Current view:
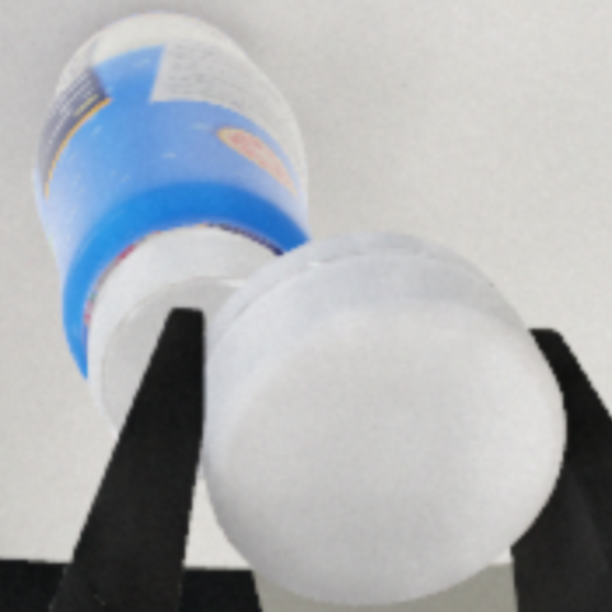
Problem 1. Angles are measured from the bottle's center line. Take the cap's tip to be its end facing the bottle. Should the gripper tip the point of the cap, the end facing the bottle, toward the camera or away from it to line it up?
Away from it
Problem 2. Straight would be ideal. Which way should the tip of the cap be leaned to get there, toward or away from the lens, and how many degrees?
Away from the lens, 4°
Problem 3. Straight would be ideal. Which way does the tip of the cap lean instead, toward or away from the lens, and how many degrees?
Toward the lens, 4°
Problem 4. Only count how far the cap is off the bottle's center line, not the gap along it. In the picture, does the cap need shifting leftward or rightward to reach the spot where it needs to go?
It needs shifting leftward.
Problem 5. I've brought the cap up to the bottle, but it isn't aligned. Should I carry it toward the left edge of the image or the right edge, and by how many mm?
The left edge, 18.3 mm
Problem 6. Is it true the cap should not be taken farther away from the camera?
No
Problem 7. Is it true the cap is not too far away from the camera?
Yes
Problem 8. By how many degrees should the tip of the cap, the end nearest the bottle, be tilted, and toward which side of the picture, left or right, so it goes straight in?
3° to the left
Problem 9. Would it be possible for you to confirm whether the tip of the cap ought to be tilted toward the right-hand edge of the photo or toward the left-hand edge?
It ought to be tilted toward the left-hand edge.
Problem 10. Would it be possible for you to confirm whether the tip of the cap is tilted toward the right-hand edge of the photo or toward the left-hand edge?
It is tilted toward the right-hand edge.
